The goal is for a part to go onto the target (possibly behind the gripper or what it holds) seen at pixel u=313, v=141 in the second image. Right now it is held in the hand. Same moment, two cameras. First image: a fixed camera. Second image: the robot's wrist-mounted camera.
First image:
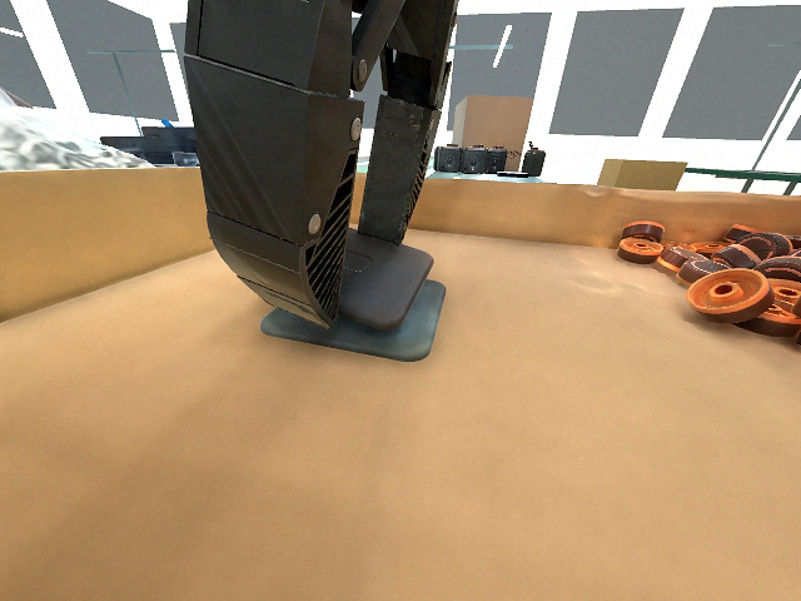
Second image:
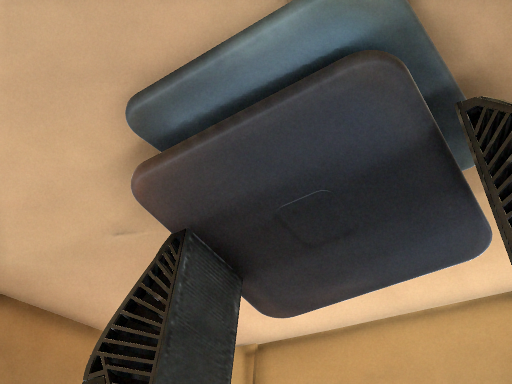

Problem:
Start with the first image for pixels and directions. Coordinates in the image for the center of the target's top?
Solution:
(365, 299)

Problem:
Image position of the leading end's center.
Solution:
(350, 265)

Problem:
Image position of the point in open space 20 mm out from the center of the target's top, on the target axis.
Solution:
(364, 260)

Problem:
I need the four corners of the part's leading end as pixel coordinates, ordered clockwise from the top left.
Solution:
(228, 273), (322, 222), (436, 259), (396, 336)

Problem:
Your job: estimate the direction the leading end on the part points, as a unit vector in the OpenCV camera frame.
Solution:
[-0.19, 0.80, 0.57]

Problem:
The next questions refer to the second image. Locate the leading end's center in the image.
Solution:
(315, 211)

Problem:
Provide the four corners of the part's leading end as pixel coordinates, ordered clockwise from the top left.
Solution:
(115, 175), (389, 33), (500, 244), (271, 318)

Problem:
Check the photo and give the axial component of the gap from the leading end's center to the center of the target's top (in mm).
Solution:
14

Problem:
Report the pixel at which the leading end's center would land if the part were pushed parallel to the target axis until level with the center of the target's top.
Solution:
(313, 168)

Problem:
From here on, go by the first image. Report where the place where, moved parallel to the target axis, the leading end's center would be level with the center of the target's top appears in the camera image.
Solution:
(351, 291)

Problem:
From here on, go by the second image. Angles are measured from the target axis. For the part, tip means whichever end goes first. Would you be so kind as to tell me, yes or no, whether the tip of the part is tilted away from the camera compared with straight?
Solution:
Yes

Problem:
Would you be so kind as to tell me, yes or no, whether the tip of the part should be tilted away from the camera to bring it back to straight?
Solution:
No

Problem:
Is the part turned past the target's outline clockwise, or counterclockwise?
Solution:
clockwise

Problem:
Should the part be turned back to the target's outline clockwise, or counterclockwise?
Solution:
counterclockwise

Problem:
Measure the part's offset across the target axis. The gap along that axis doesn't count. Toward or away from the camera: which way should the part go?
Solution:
Toward the camera

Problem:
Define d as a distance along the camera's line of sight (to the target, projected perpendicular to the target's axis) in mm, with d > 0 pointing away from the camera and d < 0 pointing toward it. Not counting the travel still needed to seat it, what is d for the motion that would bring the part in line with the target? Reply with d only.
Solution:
-12
